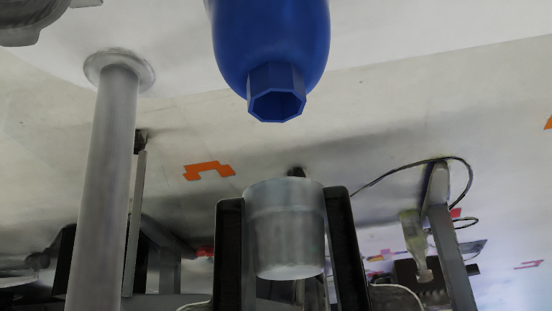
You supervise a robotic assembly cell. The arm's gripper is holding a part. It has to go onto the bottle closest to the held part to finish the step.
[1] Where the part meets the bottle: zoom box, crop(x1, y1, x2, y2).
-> crop(100, 20, 370, 290)
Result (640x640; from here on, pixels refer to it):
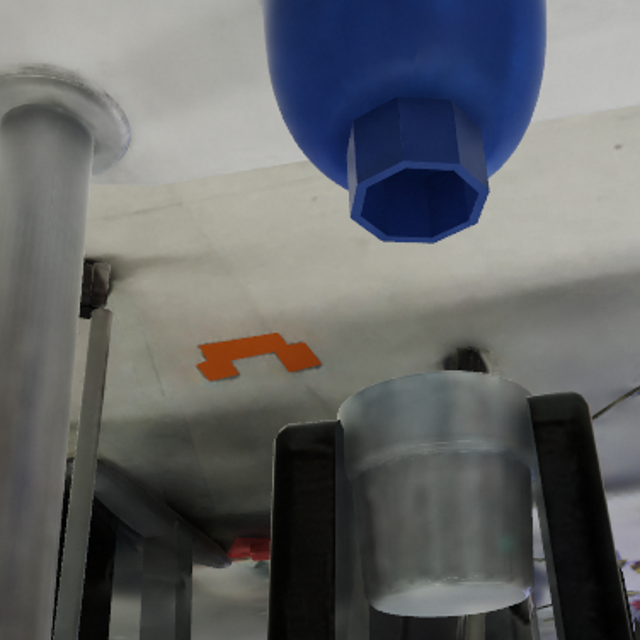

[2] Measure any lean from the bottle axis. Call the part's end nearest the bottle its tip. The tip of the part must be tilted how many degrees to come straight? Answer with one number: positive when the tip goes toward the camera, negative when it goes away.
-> -3°

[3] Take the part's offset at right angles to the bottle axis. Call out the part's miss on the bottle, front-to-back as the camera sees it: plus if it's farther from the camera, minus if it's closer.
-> +1.7 mm

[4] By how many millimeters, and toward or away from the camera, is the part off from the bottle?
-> 1.7 mm away from the camera.

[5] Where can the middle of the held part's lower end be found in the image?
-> [436, 409]

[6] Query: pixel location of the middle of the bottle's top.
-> [418, 204]

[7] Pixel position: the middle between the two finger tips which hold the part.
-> [437, 441]

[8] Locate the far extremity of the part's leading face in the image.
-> [439, 443]

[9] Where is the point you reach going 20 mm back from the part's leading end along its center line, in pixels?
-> [449, 570]

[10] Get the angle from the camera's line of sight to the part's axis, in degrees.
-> 68°

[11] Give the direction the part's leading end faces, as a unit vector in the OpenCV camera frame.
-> [-0.07, -0.89, 0.45]

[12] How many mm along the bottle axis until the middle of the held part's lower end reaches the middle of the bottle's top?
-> 30.4 mm

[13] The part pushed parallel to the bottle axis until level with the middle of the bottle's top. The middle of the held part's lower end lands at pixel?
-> [418, 212]

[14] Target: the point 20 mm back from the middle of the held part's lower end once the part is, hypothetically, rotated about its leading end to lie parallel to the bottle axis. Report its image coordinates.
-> [450, 567]
